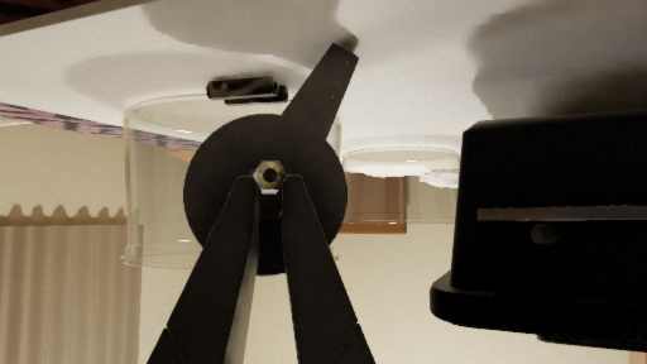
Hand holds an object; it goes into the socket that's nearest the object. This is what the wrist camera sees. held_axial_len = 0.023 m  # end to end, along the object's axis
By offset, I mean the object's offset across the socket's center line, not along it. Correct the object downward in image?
Yes
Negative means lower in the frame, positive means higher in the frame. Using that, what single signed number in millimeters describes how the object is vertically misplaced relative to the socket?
+2.6 mm
